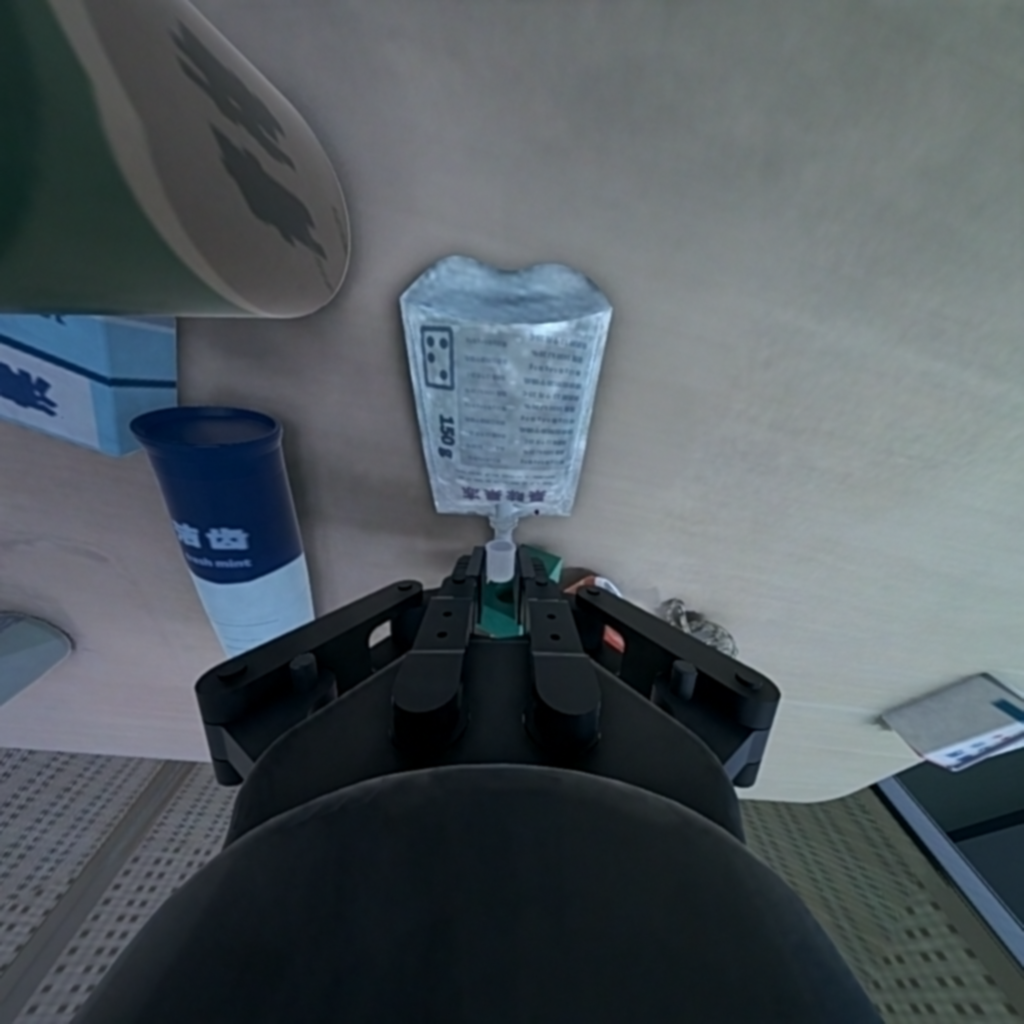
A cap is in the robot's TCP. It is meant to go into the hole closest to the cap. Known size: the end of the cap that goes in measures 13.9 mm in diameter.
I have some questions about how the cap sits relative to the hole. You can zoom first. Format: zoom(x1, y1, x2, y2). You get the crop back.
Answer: zoom(430, 530, 530, 630)
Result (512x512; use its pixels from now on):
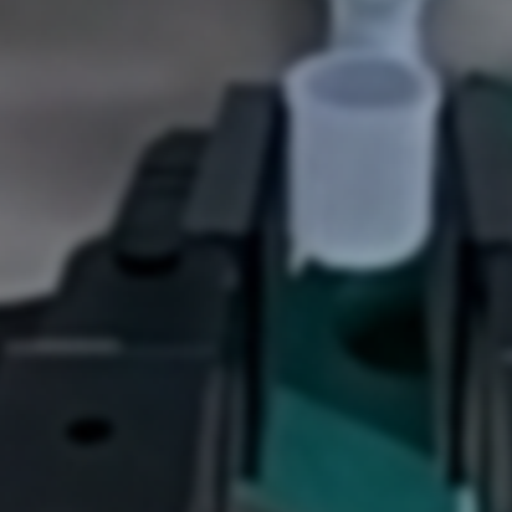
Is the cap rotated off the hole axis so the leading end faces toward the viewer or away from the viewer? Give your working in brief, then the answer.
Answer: If it were straight, the cap would be seen about 46° from end-on
It's seen about 59° from end-on
Its back end leans 59 - 46 = 13° away from the viewer, so its leading end points toward the viewer
Final answer: toward
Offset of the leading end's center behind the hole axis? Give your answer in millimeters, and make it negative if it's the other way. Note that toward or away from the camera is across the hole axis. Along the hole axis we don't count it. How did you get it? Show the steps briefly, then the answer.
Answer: Leading end at [357, 236], hole at [407, 315]
Gap along the axis ≈ 11.0 mm
Pushed straight in, it lands at [355, 315]
Its miss has a component of 2.1 px toward the viewer
Scale that way ≈ 7.23 px/mm
Offset = 2.1 / 7.23 = 0.3 mm
Final answer: -0.3
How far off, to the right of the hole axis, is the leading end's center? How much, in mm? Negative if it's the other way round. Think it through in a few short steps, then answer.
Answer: Leading end at [357, 236], hole at [407, 315]
Gap along the axis ≈ 11.0 mm
Pushed straight in, it lands at [355, 315]
Its miss has a component of 52.8 px to the left
Scale that way ≈ 9.64 px/mm
Offset = 52.8 / 9.64 = 5.5 mm
Final answer: -5.5
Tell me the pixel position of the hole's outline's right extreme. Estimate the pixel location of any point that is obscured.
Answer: [487, 318]
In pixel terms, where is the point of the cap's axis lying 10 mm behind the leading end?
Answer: [360, 147]
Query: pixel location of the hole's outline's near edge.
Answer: [406, 377]
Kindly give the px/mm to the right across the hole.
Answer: 9.6
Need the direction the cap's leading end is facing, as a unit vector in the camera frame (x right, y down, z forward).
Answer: [-0.04, 0.95, 0.32]
